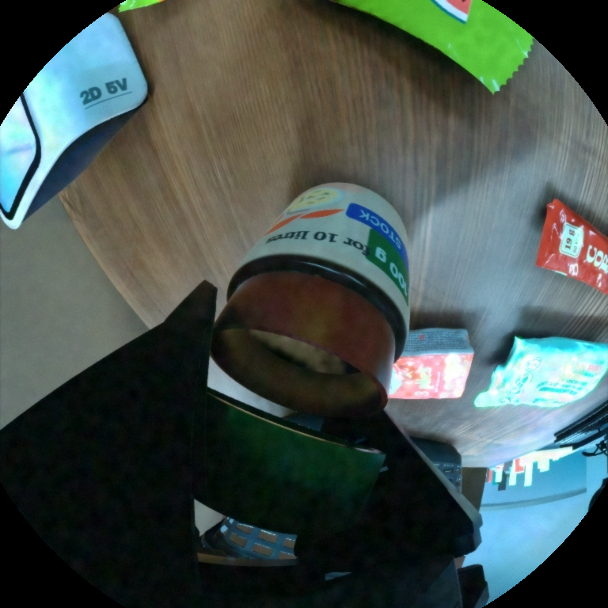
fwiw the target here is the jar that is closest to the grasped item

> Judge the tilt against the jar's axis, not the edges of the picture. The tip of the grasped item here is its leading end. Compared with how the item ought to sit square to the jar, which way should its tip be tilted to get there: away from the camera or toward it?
Away from the camera

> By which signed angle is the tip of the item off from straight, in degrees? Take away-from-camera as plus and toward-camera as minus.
-13°

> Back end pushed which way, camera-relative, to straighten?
Toward the camera.

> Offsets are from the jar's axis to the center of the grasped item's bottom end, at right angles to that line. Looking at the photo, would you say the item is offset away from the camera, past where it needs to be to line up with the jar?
Yes

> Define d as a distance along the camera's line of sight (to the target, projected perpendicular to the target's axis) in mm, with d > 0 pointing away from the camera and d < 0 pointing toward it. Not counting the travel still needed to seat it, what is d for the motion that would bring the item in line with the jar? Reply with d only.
-2.9

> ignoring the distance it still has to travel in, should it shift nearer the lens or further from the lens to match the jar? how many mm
nearer the lens, 2.9 mm
